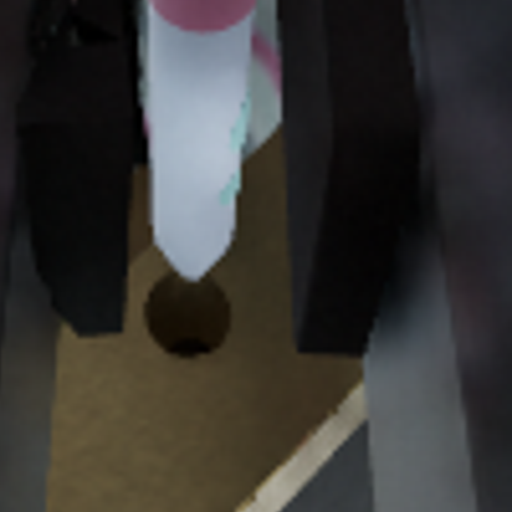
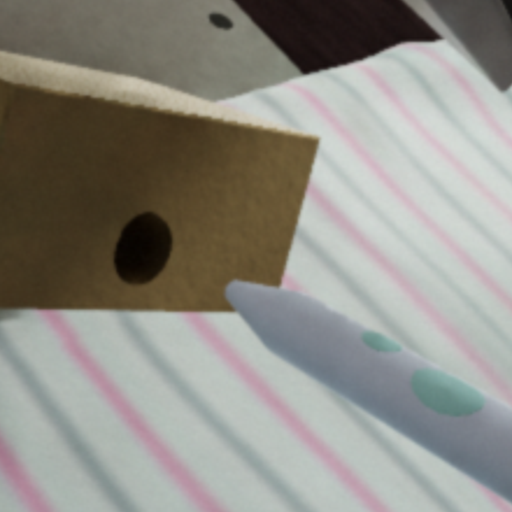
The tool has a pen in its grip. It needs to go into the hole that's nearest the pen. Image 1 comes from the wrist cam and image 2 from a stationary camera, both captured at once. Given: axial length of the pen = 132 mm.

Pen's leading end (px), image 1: (191, 267)
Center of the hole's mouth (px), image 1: (188, 313)
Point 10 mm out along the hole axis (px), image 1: (186, 292)
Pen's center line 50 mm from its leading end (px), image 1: (199, 57)
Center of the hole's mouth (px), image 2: (143, 248)
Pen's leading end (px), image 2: (233, 290)
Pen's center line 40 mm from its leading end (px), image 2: (451, 419)
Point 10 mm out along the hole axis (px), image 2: (187, 269)
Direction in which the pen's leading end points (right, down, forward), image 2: [-0.58, -0.33, 0.75]
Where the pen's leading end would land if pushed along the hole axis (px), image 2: (141, 246)
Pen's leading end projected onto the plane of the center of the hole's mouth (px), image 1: (193, 312)

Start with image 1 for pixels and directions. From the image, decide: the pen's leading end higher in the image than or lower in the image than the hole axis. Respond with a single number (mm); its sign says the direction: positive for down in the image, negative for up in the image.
-0.1

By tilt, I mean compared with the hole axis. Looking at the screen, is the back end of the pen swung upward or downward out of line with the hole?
upward

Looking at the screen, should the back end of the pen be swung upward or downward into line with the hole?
downward

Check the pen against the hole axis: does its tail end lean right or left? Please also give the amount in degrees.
Right, 2°

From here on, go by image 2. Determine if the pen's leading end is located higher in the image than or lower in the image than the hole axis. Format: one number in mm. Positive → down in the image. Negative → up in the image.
-0.2
